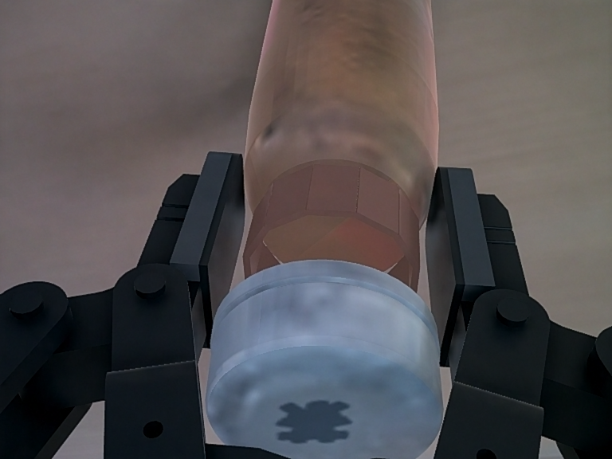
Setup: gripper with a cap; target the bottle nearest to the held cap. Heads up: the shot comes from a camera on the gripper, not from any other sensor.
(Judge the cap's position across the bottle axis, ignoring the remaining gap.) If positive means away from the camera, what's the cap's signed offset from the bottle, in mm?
+2.2 mm

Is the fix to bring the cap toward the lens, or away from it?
Toward the lens, 2.2 mm.

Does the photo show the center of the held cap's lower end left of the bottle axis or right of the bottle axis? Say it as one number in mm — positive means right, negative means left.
0.4

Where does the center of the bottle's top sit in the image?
(330, 278)

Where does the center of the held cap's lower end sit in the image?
(324, 340)

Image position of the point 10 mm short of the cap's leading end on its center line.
(322, 385)

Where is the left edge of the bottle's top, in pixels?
(241, 267)

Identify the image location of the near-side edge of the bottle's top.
(338, 209)

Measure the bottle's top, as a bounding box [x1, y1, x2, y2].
[241, 209, 419, 337]

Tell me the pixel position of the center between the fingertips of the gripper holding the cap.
(336, 208)

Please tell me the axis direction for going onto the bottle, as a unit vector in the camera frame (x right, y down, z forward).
[0.12, -0.64, 0.76]

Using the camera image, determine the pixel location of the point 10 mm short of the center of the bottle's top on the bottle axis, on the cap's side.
(325, 316)

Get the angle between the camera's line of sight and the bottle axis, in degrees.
45

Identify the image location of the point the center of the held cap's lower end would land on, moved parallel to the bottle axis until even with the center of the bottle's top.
(331, 287)

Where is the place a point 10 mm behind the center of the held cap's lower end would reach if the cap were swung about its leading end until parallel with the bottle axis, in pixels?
(318, 384)
